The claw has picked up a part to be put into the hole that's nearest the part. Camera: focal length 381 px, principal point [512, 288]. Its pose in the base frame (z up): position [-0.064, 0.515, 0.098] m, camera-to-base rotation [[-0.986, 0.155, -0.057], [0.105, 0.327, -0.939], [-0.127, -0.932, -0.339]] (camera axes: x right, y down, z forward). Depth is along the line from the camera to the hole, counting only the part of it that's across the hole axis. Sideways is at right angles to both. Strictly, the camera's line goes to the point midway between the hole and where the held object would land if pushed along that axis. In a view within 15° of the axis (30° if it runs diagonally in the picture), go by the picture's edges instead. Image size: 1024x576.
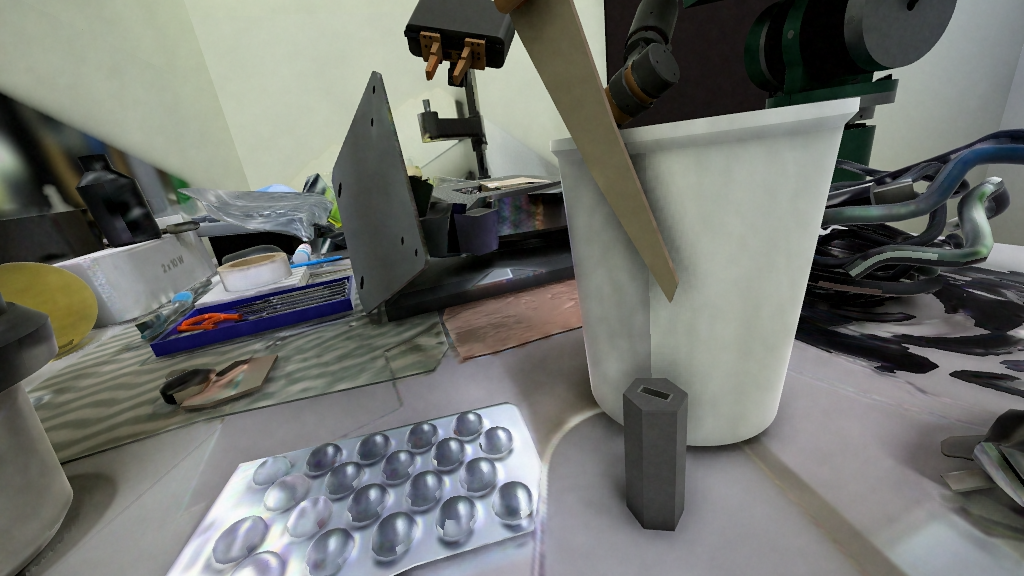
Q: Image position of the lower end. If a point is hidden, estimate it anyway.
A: [673, 301]
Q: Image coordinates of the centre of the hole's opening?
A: [654, 393]
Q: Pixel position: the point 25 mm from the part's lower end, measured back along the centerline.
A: [630, 204]
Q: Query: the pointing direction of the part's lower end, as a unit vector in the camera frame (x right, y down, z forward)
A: [0.43, 0.90, 0.08]
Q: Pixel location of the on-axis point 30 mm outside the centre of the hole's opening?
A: [654, 277]
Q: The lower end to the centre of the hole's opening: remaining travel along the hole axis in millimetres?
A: 22 mm
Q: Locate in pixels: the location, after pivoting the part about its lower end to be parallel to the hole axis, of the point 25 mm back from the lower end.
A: [675, 193]
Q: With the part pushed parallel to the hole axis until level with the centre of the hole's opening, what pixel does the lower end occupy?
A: [671, 379]
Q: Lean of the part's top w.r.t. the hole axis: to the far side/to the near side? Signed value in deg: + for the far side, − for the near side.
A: 7
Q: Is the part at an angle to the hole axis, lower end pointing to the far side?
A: no
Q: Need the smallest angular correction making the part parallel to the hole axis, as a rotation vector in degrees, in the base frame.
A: [-15, -17, 0]
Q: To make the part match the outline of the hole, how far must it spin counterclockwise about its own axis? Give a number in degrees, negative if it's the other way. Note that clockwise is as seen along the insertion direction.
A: -4
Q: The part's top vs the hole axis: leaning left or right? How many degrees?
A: left, 22°
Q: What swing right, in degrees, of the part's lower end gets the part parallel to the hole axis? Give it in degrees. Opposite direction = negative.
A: -22
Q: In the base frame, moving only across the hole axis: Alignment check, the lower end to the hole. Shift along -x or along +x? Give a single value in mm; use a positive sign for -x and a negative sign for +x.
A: -6
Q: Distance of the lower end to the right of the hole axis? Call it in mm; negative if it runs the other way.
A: 4
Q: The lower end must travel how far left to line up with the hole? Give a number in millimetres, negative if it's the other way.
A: 4
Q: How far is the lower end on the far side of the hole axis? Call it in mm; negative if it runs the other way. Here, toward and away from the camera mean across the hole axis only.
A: 7
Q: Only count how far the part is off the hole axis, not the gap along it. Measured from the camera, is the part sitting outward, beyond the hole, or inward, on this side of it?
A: Outward
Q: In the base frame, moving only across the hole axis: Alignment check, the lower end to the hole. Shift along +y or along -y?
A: +y
